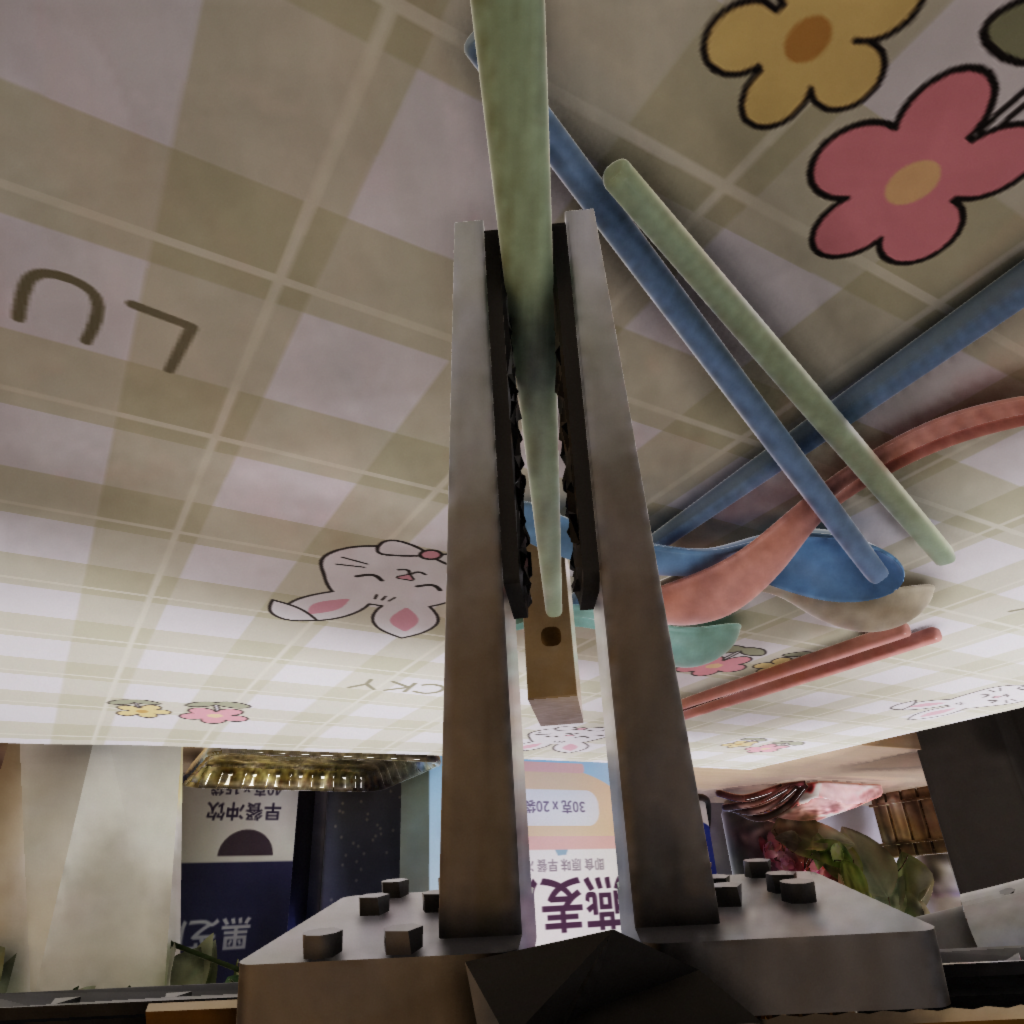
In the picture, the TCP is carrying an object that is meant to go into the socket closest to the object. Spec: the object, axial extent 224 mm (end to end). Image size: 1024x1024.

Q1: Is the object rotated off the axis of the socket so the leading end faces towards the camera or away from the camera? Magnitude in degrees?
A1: 1° away

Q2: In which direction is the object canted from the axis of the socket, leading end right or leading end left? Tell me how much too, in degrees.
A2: 3° left

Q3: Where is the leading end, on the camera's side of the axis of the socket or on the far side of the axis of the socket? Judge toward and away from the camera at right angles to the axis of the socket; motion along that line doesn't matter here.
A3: Far side

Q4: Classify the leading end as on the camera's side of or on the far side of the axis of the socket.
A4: Far side

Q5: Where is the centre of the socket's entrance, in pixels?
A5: (551, 636)

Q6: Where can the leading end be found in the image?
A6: (553, 610)

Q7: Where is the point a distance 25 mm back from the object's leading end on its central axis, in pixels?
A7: (551, 578)

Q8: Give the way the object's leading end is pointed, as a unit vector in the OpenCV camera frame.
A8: [0.08, 0.46, 0.88]

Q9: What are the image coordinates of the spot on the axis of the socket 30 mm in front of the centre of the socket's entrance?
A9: (541, 602)

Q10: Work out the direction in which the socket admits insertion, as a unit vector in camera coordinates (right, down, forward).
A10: [0.14, 0.46, 0.88]

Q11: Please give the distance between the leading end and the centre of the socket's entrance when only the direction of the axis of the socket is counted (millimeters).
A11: 17.7

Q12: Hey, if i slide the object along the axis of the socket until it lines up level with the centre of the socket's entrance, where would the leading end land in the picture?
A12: (558, 629)

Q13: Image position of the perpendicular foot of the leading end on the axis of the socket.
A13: (545, 617)
